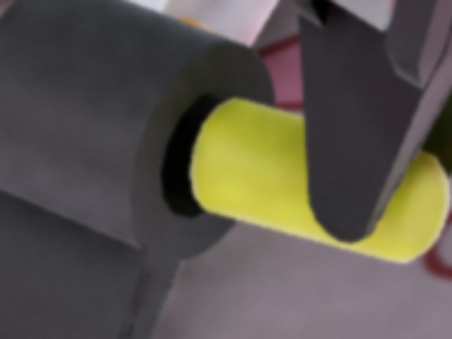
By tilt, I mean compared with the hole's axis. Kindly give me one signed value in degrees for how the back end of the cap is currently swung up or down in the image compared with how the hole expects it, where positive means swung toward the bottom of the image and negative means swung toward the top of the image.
-5°

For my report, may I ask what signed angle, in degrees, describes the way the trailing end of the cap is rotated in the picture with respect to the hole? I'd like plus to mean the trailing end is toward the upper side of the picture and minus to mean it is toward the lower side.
+5°

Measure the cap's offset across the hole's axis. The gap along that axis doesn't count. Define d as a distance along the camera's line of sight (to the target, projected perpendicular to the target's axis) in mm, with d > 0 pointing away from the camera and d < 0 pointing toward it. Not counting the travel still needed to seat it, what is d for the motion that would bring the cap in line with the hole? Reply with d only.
4

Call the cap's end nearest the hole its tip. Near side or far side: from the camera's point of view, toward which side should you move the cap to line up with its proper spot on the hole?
Far side

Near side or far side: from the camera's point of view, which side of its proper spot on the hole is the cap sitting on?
Near side

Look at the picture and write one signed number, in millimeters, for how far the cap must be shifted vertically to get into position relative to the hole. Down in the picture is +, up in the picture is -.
+1 mm

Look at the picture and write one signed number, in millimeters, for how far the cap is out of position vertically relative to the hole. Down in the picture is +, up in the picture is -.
-1 mm
